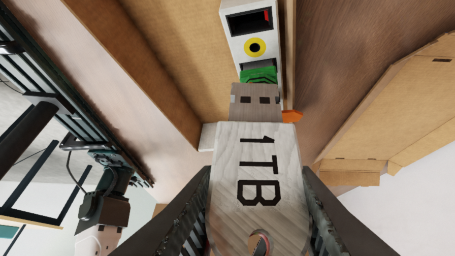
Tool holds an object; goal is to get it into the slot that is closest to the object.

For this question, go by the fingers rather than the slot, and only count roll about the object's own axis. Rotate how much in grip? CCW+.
+8°
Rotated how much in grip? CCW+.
-8°
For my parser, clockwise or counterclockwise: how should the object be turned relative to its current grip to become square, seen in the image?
counterclockwise
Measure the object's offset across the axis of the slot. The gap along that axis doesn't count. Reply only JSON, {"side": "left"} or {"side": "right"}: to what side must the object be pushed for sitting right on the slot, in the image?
{"side": "left"}
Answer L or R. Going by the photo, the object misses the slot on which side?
R
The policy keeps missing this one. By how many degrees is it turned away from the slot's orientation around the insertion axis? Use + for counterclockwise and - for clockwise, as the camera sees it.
-14°
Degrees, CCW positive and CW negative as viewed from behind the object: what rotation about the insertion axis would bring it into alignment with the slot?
14°
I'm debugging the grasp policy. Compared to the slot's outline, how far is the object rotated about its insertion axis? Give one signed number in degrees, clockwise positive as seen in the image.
14°
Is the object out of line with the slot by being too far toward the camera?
No
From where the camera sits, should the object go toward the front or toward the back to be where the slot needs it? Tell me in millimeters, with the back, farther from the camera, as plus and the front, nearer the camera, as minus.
-15.2 mm
